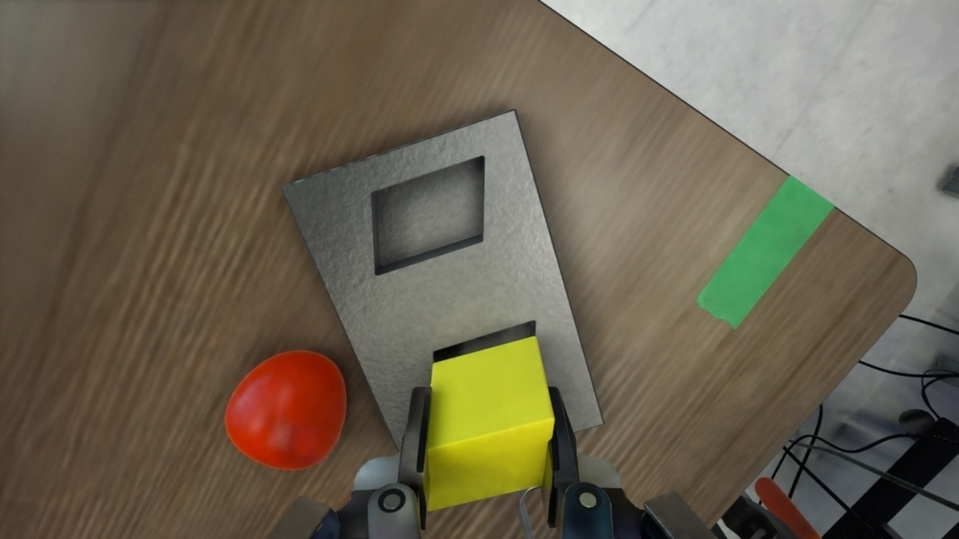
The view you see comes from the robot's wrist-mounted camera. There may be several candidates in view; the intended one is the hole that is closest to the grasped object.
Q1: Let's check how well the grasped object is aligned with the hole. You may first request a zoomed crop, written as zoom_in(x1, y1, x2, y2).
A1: zoom_in(390, 280, 600, 490)
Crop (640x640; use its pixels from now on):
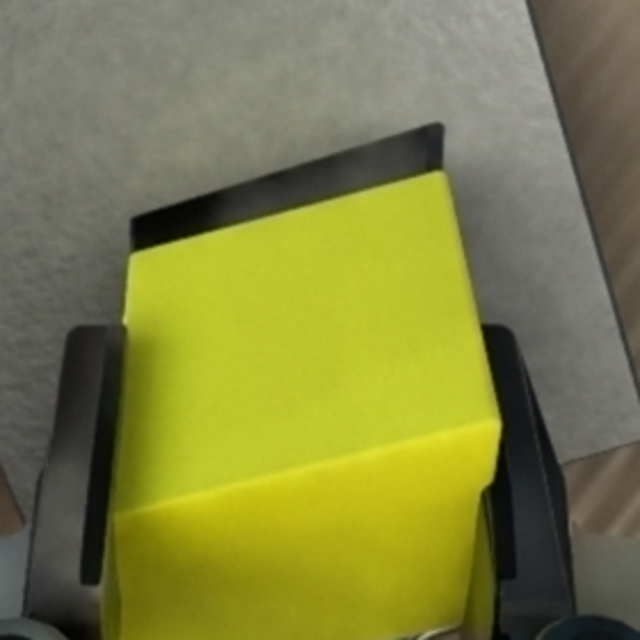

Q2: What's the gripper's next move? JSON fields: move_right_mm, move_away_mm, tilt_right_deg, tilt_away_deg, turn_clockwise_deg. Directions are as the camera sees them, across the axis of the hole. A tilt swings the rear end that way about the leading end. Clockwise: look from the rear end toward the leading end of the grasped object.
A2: {"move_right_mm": 0.5, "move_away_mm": -0.3, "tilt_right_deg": 2, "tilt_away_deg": -11, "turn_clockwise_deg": 0}

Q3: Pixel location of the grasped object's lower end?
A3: [282, 301]

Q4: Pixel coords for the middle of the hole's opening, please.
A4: [284, 277]

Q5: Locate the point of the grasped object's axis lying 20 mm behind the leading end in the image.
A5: [288, 421]

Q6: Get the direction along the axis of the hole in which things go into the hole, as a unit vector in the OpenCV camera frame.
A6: [-0.04, -0.29, 0.96]

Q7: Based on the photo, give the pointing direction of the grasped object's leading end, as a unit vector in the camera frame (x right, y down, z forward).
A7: [-0.03, -0.47, 0.88]

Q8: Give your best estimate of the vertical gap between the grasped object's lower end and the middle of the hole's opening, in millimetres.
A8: 5

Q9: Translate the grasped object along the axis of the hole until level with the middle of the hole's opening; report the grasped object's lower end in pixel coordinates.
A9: [280, 280]
